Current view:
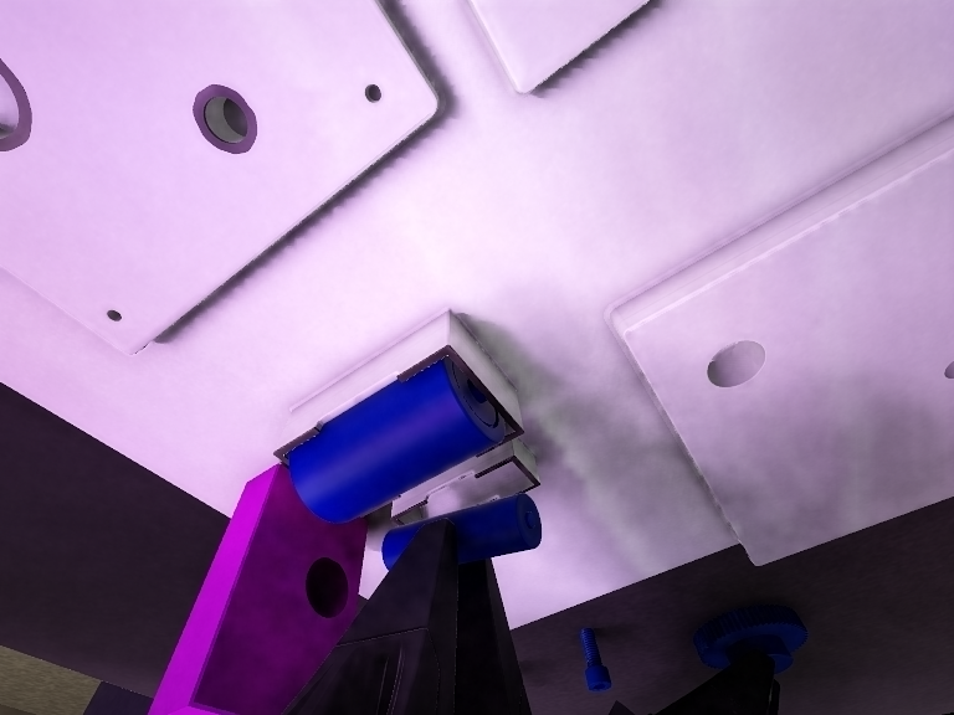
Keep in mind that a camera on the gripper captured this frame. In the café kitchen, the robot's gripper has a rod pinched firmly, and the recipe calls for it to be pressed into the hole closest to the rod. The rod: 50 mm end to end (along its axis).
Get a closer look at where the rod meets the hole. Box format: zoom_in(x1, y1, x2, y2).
zoom_in(250, 355, 610, 715)
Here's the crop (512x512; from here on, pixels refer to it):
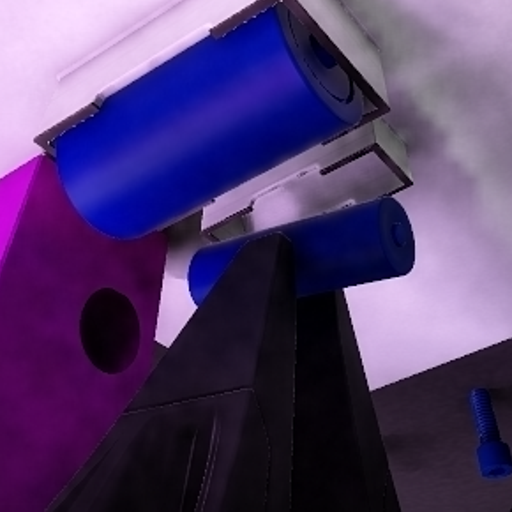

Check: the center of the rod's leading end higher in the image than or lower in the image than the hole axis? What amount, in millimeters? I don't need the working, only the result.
higher, 0.5 mm

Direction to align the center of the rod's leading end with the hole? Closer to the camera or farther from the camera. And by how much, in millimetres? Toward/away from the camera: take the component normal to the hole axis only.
closer, 0.3 mm

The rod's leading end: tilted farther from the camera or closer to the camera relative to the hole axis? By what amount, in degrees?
farther, 8.0°

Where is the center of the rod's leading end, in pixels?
[208, 279]

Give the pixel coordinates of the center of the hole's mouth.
[111, 329]

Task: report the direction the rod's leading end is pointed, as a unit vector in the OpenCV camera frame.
[-0.81, 0.37, 0.44]

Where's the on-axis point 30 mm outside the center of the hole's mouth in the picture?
[207, 282]

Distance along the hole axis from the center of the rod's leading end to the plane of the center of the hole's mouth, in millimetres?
30.3 mm

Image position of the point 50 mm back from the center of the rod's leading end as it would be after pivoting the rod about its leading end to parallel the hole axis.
[396, 188]

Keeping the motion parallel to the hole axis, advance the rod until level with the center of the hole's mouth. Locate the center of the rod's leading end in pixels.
[111, 326]
